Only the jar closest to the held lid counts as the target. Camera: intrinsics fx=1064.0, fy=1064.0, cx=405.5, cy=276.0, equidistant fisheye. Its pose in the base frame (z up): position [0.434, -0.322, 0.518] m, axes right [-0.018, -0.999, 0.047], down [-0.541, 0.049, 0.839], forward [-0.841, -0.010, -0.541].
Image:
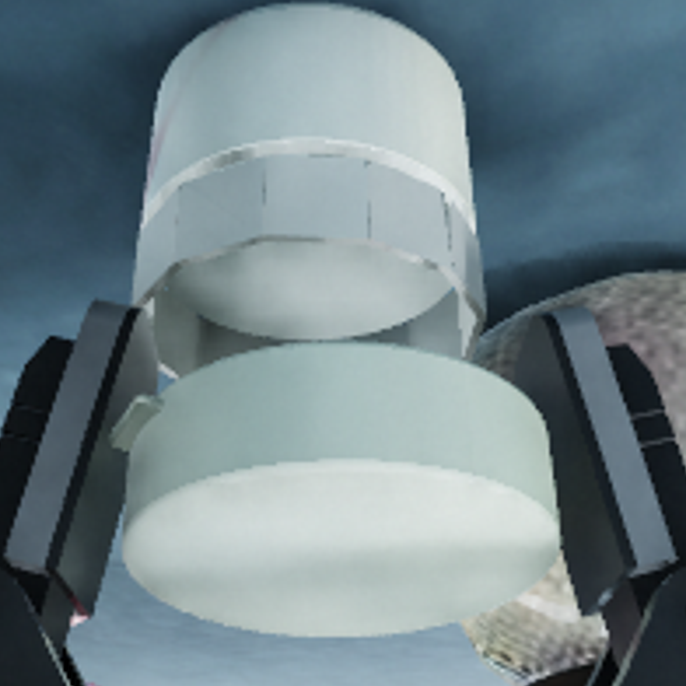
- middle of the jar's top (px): [308, 337]
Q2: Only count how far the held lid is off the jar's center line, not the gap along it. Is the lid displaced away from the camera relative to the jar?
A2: No
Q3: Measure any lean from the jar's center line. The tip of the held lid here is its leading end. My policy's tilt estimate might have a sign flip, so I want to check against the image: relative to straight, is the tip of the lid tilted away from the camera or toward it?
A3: The tip is tilted away from the camera.
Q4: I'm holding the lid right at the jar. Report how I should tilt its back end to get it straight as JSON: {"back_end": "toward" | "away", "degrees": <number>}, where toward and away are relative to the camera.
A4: {"back_end": "away", "degrees": 5.1}
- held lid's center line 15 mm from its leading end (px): [341, 562]
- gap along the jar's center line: 22.2 mm
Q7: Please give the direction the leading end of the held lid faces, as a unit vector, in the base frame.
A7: [-0.09, 0.00, -1.00]
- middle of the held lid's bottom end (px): [339, 455]
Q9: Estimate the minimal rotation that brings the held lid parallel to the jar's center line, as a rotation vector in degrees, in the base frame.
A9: [0, -5, 0]
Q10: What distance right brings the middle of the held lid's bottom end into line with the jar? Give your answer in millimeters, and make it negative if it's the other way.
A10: -4.1
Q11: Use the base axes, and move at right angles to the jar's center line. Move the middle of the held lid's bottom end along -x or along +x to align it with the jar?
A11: -x
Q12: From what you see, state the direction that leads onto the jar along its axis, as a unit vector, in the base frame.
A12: [0.00, 0.00, -1.00]
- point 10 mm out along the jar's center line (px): [308, 398]
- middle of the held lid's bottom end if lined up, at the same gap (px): [308, 478]
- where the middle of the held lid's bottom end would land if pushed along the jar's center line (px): [336, 309]
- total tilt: 5.1 degrees
